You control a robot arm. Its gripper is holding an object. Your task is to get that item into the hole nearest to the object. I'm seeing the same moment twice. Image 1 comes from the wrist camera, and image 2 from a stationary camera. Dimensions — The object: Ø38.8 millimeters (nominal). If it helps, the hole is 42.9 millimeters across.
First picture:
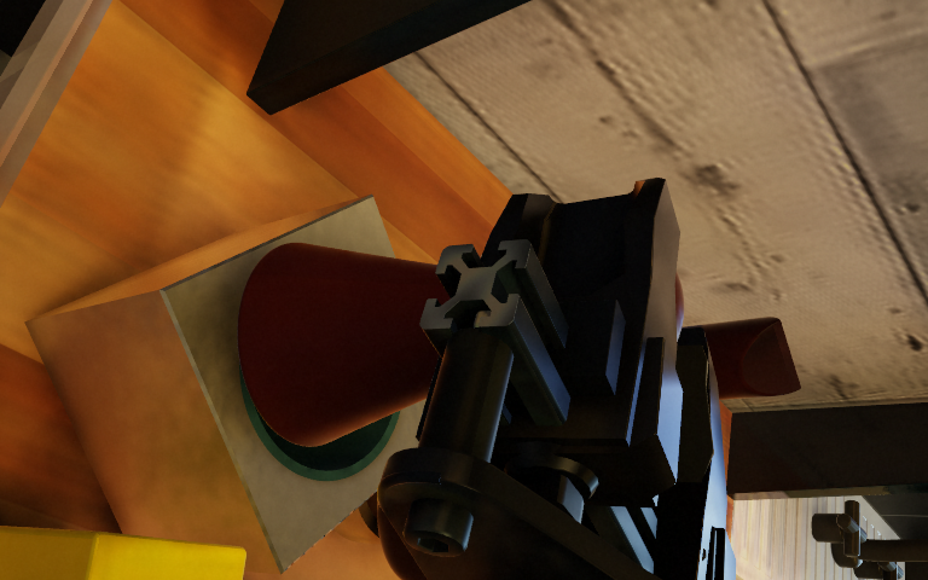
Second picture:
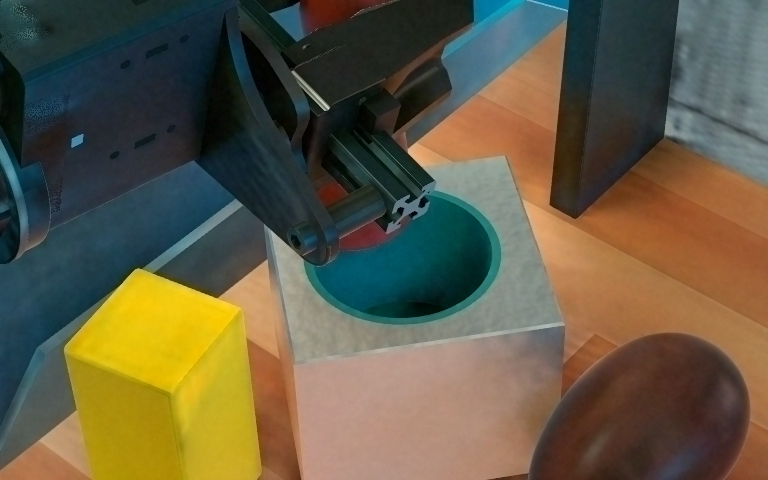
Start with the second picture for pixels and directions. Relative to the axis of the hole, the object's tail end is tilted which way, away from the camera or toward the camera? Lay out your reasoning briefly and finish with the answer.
If it were straight, the object would be seen about 48° from end-on
It's seen about 46° from end-on
Its tail end leans 48 - 46 = 2° toward the camera, so its leading end points away from the camera
=> toward
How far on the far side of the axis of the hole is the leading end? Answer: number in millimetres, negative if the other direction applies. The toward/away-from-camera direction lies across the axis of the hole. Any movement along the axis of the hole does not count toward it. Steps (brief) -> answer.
The second picture: leading end at (333, 193), hole at (402, 253)
The first picture: leading end at (304, 343), hole at (329, 368)
Let g be the gap along the axis, d the offset away from the second picture's camera, and s the offset to the right in the second picture
s ≈ -15.7 mm
In the second picture it looks 14.6 mm out along the axis: 0.72 g + 0.69 d + 0.02 s = 14.6
In the first picture it looks -5.2 mm across the axis (down is positive): -0.98 d - 0.22 s = -5.2
Solving: g = 12.3 mm, d = 8.8 mm
=> 8.8
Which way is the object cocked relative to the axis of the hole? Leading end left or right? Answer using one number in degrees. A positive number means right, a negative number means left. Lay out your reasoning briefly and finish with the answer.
Leading end at (333, 193)
50 mm back along its center line: (367, 31)
If it were straight, that would be at (322, 22)
The difference has a component of 44.4 px right
At about 4.61 px/mm, that's 44.4 / 4.61 = 9.6 mm
Its tail end leans asin(9.6 / 50) = 11° that way, so its leading end points left
=> -11
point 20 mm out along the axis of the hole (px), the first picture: (398, 360)
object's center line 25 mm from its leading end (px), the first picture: (417, 329)
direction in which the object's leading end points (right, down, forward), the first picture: [-0.89, 0.13, 0.45]
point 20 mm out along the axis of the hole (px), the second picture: (400, 190)
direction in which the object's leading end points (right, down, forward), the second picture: [-0.17, 0.69, 0.71]
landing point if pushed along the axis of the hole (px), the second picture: (335, 230)
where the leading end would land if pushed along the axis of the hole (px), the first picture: (263, 349)
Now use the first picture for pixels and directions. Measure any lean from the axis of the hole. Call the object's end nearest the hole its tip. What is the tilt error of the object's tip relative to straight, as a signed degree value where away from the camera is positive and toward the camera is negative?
-11°
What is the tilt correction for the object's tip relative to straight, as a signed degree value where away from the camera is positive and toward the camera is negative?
+11°
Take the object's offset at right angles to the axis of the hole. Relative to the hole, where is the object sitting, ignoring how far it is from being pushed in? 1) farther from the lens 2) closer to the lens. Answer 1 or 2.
2
